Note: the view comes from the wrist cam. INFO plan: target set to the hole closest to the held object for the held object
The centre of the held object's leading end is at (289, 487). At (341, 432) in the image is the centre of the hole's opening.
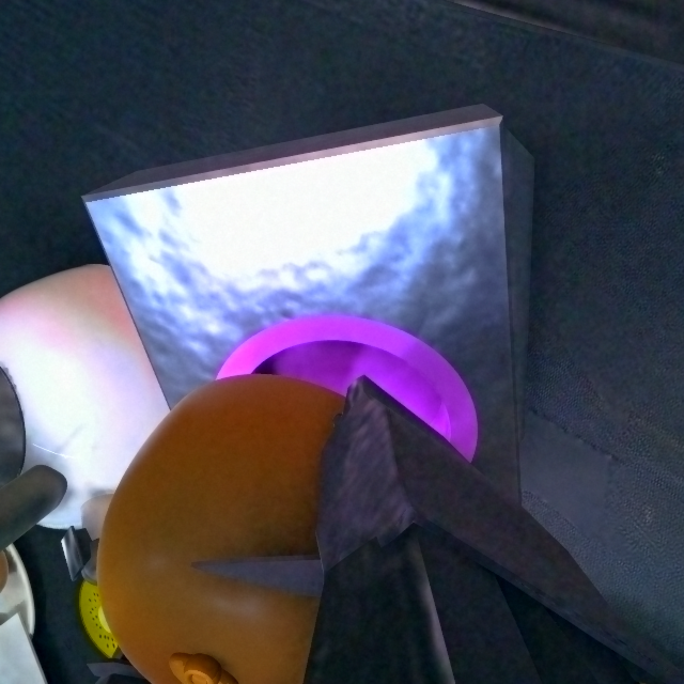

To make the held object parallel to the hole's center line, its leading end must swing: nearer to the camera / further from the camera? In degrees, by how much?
nearer, 1°

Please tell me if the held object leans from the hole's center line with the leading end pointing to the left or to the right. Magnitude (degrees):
right, 7°

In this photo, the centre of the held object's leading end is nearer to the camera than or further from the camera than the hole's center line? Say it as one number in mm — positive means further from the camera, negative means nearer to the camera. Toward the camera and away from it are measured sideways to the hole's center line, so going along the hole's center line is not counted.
-11.6
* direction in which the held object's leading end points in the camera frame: [0.22, -0.43, 0.88]
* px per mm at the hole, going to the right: 4.3
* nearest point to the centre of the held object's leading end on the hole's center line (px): (324, 543)
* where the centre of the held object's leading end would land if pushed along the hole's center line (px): (315, 384)
